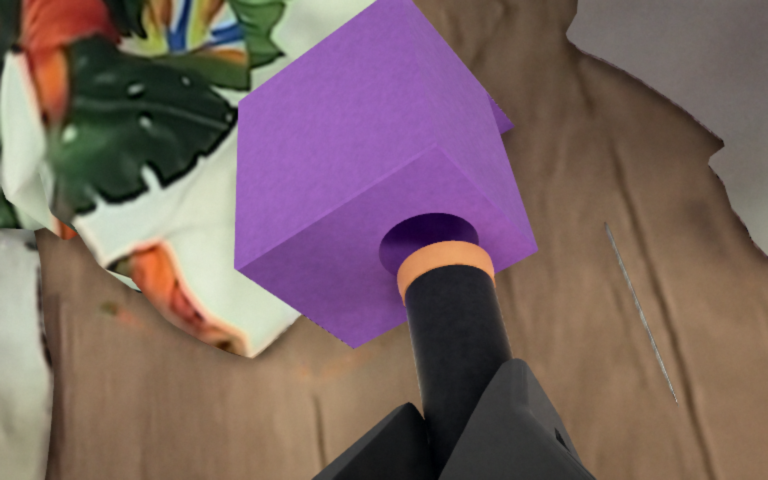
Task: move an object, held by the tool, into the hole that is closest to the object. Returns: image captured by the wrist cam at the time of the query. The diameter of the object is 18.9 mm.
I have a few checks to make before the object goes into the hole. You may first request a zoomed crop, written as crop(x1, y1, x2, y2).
crop(300, 140, 600, 440)
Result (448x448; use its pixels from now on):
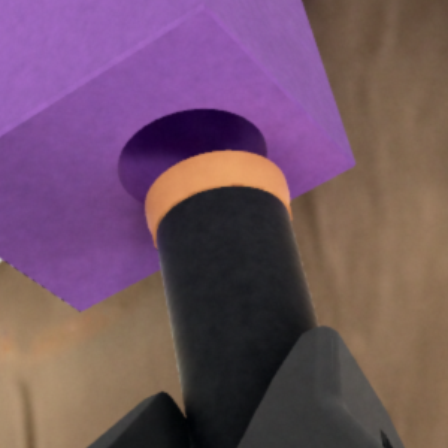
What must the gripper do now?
Move the object 2.0 mm to the left and 5.6 mm toward the viewer. Then slide it straight in.
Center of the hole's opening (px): (192, 162)
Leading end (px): (215, 196)
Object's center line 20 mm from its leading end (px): (243, 321)
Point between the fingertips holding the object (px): (262, 403)
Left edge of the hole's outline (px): (118, 177)
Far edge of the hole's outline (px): (202, 209)
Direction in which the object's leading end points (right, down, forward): [-0.12, -0.73, 0.67]
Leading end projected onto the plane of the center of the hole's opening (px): (213, 186)
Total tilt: 1 degree
